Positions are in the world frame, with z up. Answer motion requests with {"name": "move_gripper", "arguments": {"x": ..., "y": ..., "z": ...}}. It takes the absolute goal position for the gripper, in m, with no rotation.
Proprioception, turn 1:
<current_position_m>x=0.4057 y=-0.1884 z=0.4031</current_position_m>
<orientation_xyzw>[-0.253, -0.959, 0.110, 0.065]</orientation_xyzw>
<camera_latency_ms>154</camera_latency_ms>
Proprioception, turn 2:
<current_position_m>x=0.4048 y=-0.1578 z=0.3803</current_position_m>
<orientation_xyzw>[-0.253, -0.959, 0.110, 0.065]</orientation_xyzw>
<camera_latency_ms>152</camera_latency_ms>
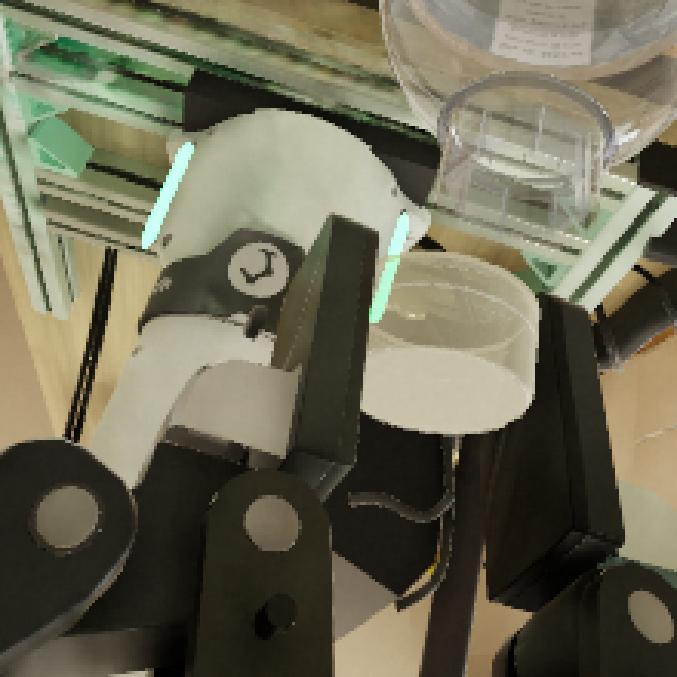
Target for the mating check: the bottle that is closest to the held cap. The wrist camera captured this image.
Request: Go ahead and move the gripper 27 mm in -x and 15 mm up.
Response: {"name": "move_gripper", "arguments": {"x": 0.3778, "y": -0.1578, "z": 0.3953}}

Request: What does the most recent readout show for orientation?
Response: [-0.253, -0.959, 0.110, 0.065]
